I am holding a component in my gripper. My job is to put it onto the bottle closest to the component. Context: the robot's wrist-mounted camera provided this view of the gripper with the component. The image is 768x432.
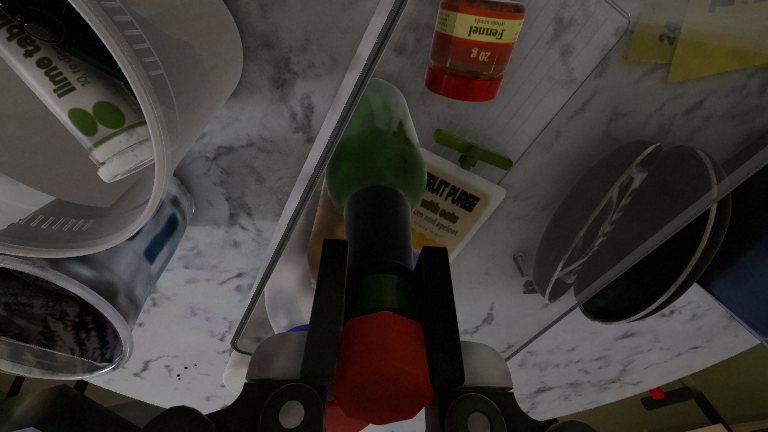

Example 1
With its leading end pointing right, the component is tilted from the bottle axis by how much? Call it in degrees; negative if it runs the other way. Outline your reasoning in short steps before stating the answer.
Leading end at (381, 344)
10 mm back along its center line: (382, 379)
If it were straight, that would be at (382, 381)
The difference has a component of 0.0 px left
At about 4.19 px/mm, that's 0.0 / 4.19 = 0.0 mm
Its tail end leans asin(0.0 / 10) = 0° that way
So: 0

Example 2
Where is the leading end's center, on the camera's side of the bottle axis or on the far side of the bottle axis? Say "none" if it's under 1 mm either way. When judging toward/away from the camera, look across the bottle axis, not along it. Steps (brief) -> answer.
Leading end at (381, 344), bottle at (382, 330)
Gap along the axis ≈ 4.4 mm
Pushed straight on, it lands at (380, 330)
Its miss has a component of 0.5 px towards the camera
Scale that way ≈ 2.25 px/mm
Offset = 0.5 / 2.25 = 0.2 mm
So: none

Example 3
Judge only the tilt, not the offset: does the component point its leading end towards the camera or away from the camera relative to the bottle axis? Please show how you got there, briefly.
Leading end at (381, 344)
10 mm back along its center line: (382, 379)
If it were straight, that would be at (382, 381)
The difference has a component of 2.5 px towards the camera
At about 2.23 px/mm, that's 2.5 / 2.23 = 1.1 mm
Its tail end leans asin(1.1 / 10) = 6° that way, so its leading end points away from the camera
So: away
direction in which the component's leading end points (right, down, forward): [-0.03, -0.48, 0.87]
